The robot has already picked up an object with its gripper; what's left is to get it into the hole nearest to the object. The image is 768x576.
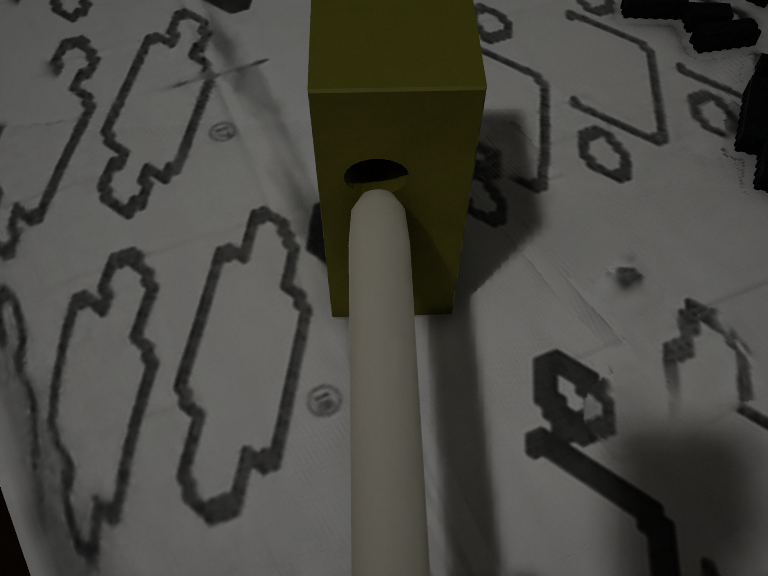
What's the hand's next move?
Move the object 3.2 mm towards the camera. Then slide it straight in.
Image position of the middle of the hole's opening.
(376, 177)
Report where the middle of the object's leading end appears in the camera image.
(377, 197)
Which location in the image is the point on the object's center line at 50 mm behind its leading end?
(385, 416)
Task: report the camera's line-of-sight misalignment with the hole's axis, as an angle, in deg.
48°
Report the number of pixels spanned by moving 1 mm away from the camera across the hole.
3.3
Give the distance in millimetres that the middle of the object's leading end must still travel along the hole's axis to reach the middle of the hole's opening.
2.8 mm
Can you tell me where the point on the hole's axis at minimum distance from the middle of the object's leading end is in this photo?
(376, 187)
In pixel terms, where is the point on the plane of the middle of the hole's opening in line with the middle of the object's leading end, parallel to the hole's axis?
(377, 187)
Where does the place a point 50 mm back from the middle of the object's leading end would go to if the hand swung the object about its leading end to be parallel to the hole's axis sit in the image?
(385, 418)
